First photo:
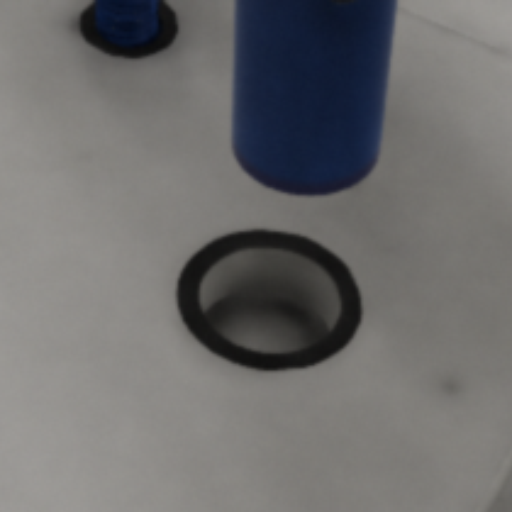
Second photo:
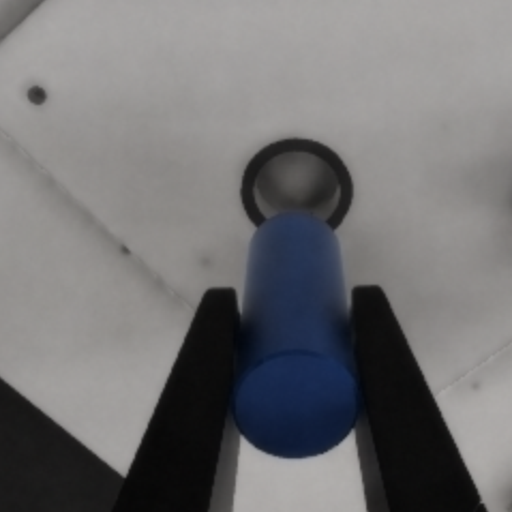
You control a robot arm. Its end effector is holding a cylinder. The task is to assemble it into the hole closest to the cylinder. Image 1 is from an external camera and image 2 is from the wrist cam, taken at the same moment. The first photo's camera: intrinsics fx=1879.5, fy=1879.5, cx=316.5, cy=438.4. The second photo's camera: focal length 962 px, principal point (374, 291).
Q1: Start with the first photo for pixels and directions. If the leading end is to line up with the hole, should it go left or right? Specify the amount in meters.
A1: 0.001 m left
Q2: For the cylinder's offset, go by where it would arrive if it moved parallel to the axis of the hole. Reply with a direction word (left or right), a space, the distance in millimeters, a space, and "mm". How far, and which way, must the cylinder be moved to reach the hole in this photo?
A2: left 1 mm
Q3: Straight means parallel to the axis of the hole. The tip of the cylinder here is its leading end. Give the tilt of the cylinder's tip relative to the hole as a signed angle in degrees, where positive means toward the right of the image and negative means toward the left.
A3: +4°
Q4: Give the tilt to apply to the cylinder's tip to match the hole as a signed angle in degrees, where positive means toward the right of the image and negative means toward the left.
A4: -4°
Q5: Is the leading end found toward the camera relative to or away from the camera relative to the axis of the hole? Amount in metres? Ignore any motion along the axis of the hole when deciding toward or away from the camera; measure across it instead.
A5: 0.001 m away
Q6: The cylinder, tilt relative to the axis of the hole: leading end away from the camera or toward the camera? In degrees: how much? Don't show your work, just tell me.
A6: 0 degrees
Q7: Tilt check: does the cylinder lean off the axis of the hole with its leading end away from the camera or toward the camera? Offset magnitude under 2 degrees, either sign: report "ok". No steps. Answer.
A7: ok
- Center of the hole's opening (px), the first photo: (270, 298)
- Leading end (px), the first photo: (305, 145)
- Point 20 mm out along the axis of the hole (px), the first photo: (287, 177)
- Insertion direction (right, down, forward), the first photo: [-0.11, 0.60, 0.79]
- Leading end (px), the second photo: (294, 254)
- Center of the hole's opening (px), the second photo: (296, 192)
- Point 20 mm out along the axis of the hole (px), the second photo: (295, 235)
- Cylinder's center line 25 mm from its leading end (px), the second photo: (296, 318)
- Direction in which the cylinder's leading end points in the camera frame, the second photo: [-0.09, -0.41, 0.91]
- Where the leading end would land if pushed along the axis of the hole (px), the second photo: (295, 199)
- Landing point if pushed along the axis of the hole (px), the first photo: (283, 296)
